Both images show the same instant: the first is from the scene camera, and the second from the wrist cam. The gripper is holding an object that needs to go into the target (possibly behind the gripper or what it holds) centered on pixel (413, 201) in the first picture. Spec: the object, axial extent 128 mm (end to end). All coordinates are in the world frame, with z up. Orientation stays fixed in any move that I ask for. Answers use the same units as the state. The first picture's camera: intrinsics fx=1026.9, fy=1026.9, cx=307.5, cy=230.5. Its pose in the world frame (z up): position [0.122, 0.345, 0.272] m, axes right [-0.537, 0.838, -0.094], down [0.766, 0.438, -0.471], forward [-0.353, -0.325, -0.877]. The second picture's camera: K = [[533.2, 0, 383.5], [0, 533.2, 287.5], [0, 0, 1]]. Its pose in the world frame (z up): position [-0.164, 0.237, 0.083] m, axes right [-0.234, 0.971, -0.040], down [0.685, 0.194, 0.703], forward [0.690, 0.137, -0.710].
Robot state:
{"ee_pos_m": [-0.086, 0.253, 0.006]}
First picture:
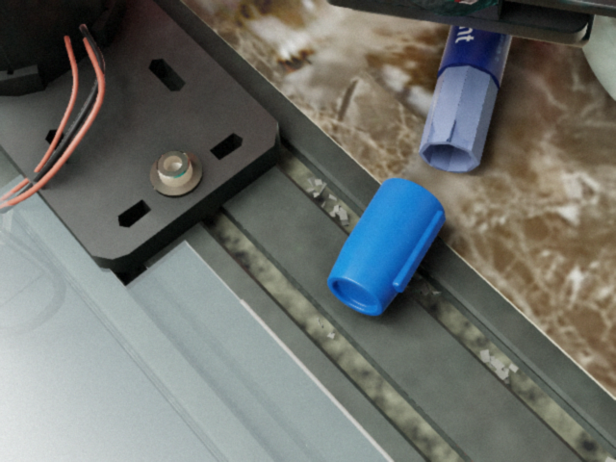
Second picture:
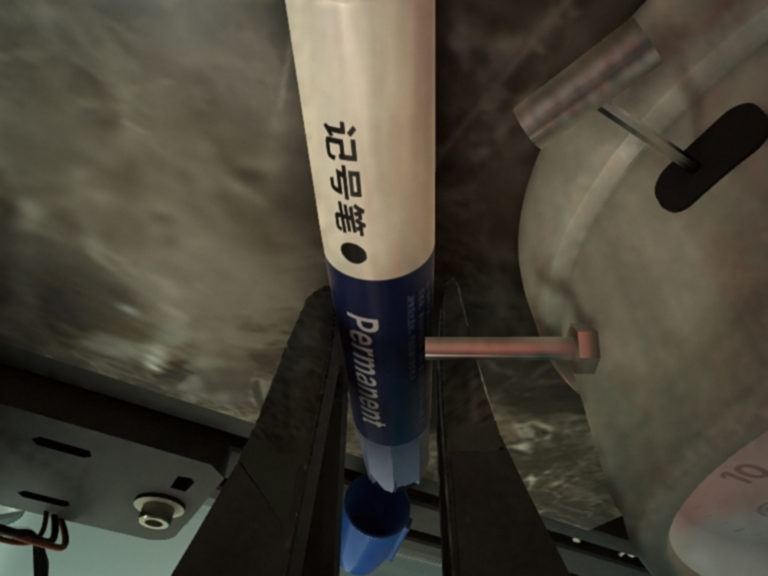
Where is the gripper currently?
[-0.086, 0.253, 0.006]

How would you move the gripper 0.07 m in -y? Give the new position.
[-0.086, 0.183, 0.006]
